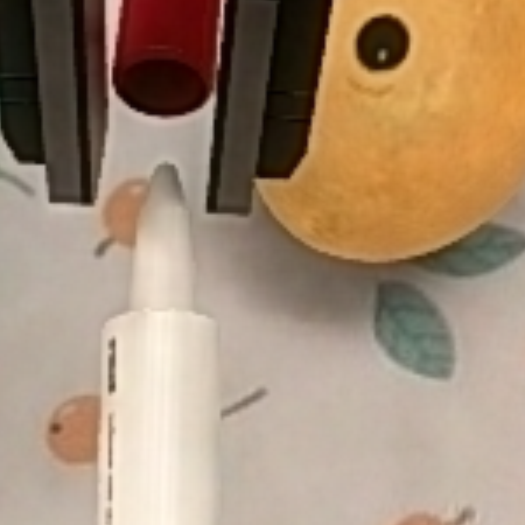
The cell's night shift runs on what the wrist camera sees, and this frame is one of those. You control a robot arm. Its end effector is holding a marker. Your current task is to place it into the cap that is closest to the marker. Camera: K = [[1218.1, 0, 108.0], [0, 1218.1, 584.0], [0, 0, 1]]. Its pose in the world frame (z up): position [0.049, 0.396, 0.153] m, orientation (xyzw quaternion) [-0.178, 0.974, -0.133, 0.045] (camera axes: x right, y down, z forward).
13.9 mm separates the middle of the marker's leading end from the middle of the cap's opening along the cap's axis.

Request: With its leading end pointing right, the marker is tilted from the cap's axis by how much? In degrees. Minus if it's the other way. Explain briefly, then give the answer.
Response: Leading end at (165,166)
50 mm back along its center line: (158,486)
If it were straight, that would be at (135,471)
The difference has a component of 25.0 px right
At about 6.9 px/mm, that's 25.0 / 6.9 = 3.6 mm
Its tail end leans asin(3.6 / 50) = 4° that way, so its leading end points left
Final answer: -4

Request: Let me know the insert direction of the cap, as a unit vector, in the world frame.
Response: [0.27, -0.96, 0.01]

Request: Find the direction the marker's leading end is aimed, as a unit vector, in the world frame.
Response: [0.33, -0.94, 0.14]

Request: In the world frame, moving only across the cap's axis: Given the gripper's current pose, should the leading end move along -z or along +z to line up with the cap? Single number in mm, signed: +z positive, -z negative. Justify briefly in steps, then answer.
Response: Move right ≈ -1.7 mm, along [-0.96, -0.27, -0.06]
Move farther from the camera ≈ 0.1 mm, along [0.06, 0.01, -1.00]
z: -1.7 × -0.06 + 0.1 × -1.0 = 0.0 mm
Final answer: 0.0

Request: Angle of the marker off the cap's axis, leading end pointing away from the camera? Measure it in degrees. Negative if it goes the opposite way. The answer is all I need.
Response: -7

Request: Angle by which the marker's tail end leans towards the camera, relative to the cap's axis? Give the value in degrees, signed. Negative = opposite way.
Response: -7
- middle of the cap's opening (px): (162,88)
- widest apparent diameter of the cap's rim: 87 px
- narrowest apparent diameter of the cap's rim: 57 px
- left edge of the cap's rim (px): (118,84)
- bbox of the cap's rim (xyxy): [119, 58, 206, 116]
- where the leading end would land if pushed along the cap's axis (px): (173,89)
